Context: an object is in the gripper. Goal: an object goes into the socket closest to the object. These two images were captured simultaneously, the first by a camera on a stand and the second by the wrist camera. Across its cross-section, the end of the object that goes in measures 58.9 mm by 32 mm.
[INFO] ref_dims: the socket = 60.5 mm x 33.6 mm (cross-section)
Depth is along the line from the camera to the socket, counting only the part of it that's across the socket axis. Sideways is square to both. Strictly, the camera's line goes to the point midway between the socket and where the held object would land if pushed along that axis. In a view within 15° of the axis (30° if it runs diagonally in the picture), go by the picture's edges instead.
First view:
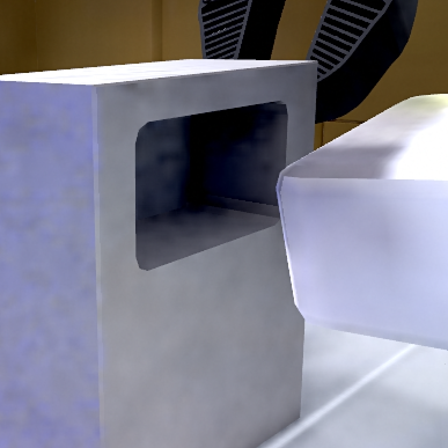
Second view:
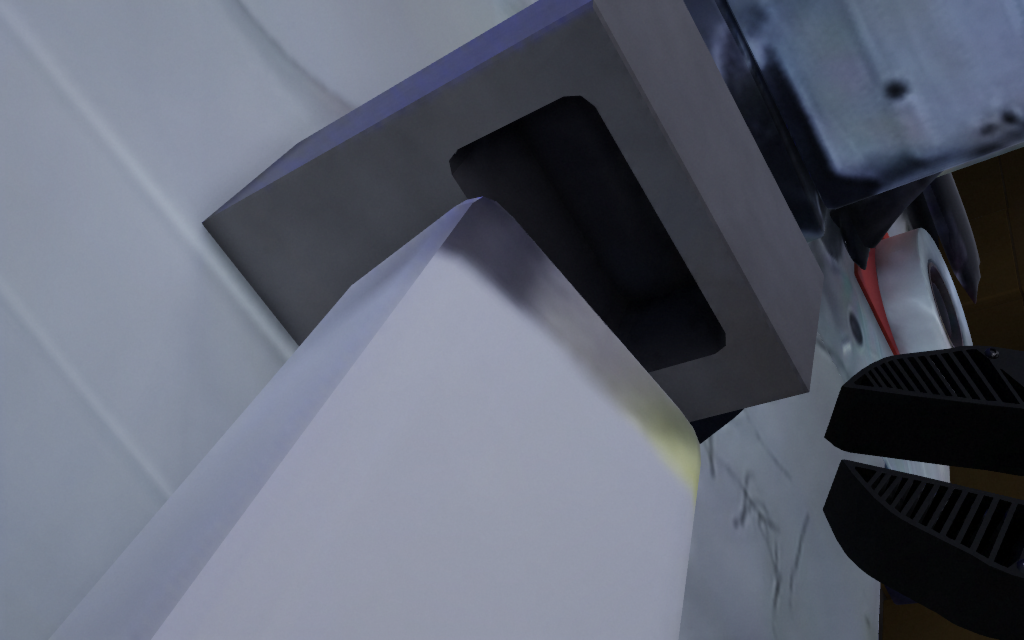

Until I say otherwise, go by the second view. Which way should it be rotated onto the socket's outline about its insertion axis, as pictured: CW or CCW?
CW
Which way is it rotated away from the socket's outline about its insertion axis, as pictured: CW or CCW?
CCW
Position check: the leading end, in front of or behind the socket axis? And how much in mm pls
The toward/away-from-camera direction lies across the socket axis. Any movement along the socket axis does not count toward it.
0.4 mm behind
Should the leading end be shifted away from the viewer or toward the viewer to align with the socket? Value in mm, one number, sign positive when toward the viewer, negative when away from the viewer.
+0.4
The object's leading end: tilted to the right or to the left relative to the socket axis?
left
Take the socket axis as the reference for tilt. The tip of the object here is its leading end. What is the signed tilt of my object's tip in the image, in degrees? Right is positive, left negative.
-3°
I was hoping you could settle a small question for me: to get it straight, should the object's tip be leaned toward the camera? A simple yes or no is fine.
Yes
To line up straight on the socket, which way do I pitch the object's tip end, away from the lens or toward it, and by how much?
Toward the lens, 7°
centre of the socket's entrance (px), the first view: (218, 179)
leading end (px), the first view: (347, 200)
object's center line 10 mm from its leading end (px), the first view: (393, 202)
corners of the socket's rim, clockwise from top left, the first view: (134, 124), (288, 99), (283, 222), (136, 275)
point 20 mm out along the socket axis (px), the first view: (291, 190)
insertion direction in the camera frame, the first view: [-0.69, -0.17, 0.70]
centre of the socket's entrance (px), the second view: (588, 254)
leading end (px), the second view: (535, 354)
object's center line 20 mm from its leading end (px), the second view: (505, 424)
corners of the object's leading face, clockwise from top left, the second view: (372, 285), (496, 190), (699, 425), (566, 492)
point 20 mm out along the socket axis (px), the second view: (559, 310)
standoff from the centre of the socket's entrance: 33.4 mm
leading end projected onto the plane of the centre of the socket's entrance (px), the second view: (586, 254)
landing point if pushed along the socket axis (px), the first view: (218, 181)
